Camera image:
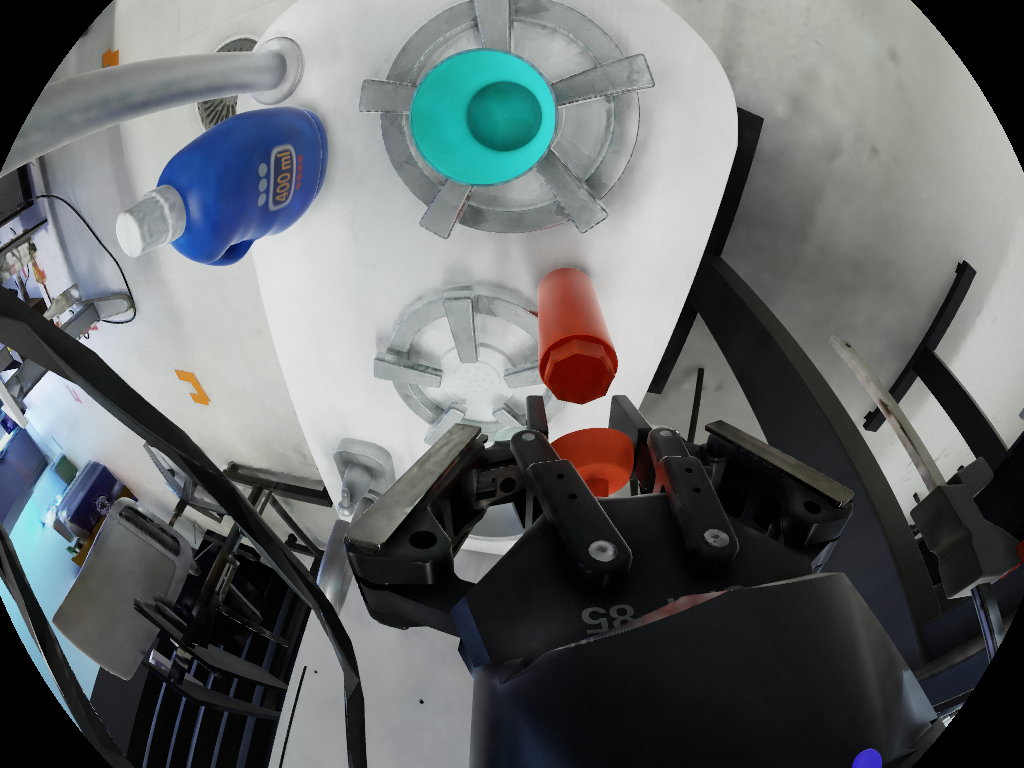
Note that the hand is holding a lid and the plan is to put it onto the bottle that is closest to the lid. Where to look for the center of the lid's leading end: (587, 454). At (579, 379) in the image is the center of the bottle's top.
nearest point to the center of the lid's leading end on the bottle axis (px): (582, 432)
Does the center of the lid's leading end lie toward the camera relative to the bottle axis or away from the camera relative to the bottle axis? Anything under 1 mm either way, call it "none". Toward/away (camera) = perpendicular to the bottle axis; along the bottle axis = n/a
away
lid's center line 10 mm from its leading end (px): (591, 477)
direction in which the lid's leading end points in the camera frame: [-0.02, -0.73, 0.68]
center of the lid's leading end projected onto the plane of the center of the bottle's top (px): (584, 401)
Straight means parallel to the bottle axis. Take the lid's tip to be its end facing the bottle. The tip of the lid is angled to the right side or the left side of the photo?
It is angled to the left side.
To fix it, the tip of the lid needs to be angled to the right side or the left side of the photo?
It needs to be angled to the right side.
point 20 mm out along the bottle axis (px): (581, 412)
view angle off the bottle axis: 40°
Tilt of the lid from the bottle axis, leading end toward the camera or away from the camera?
toward
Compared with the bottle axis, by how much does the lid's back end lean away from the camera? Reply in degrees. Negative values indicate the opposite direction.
7
